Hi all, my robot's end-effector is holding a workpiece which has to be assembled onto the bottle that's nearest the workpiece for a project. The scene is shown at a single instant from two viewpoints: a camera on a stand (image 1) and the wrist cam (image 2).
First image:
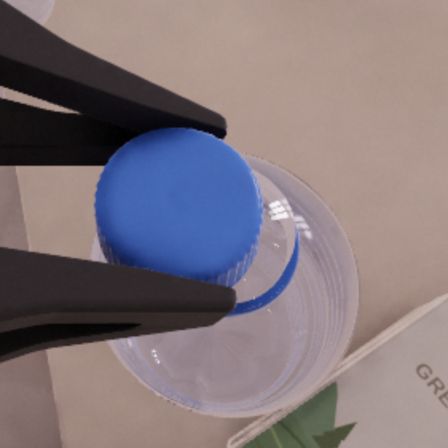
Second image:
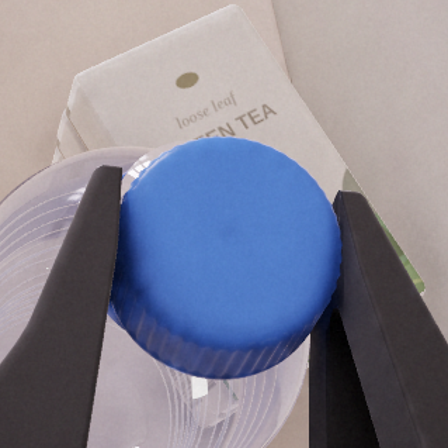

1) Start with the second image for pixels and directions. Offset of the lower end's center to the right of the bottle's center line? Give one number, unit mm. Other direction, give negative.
0
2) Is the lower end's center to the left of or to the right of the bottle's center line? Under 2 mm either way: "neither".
neither
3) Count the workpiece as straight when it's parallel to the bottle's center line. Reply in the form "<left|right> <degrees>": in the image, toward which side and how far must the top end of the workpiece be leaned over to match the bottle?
right 5.0
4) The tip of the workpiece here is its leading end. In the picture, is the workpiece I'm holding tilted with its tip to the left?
No
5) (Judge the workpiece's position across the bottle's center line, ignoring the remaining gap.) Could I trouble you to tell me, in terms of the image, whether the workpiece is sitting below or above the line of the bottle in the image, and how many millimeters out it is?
Below, 9 mm
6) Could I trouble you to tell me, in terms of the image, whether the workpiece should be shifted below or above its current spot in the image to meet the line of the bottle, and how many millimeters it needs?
Above, 9 mm
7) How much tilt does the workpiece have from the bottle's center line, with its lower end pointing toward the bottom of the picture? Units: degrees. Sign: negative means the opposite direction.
2.7
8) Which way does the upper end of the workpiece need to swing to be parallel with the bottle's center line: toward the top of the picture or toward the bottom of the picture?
down
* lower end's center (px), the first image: (176, 223)
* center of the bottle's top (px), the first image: (224, 226)
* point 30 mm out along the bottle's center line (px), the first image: (231, 180)
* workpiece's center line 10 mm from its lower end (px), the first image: (176, 205)
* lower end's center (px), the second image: (215, 271)
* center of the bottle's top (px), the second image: (201, 222)
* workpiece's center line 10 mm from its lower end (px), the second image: (228, 244)
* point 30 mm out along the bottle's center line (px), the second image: (261, 136)
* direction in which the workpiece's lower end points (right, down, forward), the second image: [-0.12, 0.41, 0.91]
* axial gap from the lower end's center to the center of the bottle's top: 6 mm
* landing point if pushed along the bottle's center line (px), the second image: (205, 283)
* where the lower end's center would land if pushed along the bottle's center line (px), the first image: (177, 230)
